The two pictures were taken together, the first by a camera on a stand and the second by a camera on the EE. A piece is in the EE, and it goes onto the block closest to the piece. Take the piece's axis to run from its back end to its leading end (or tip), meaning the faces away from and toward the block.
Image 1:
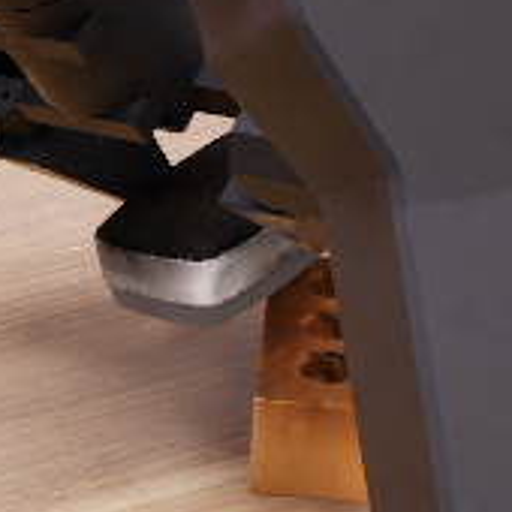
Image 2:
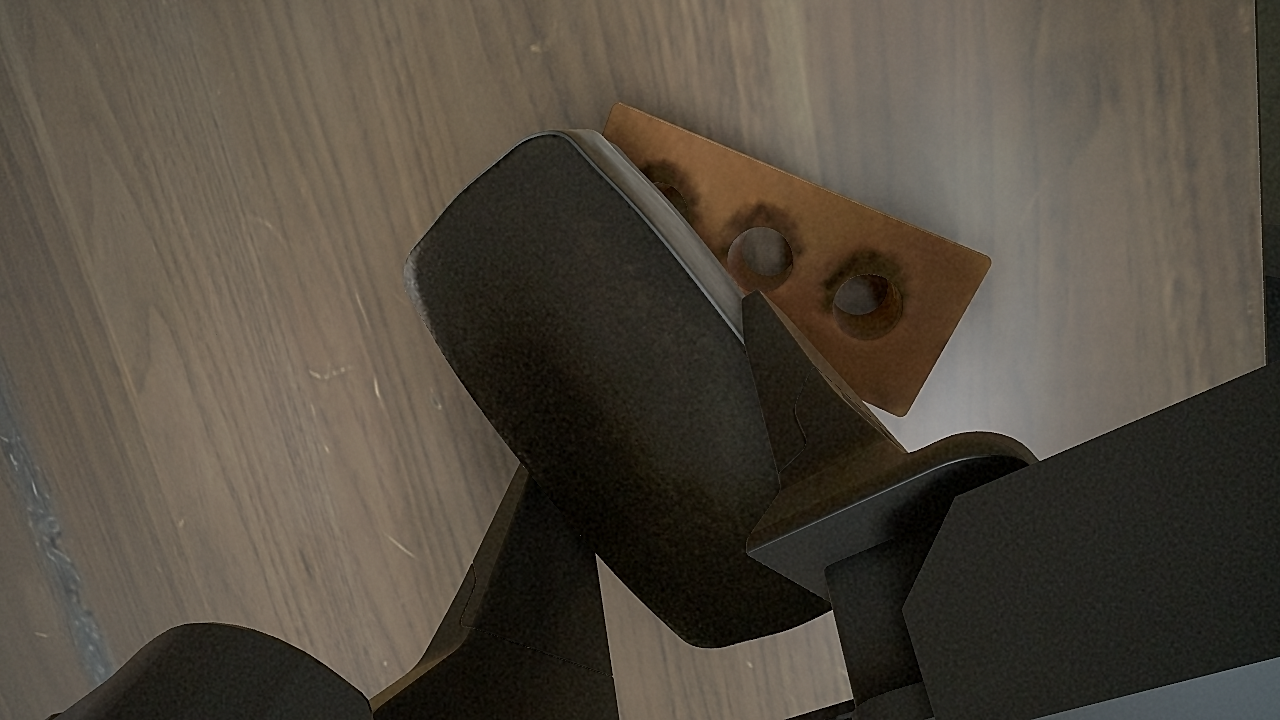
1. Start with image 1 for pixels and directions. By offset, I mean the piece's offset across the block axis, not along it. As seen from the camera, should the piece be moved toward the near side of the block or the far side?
near
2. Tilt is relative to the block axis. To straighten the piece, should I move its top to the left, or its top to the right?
Top to the right
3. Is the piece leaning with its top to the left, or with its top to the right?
Top to the left
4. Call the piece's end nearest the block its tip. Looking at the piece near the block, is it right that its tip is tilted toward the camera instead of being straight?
Yes
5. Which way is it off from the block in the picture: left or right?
Left
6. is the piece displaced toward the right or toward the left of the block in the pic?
toward the left
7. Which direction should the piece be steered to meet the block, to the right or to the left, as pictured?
It should be steered to the right.
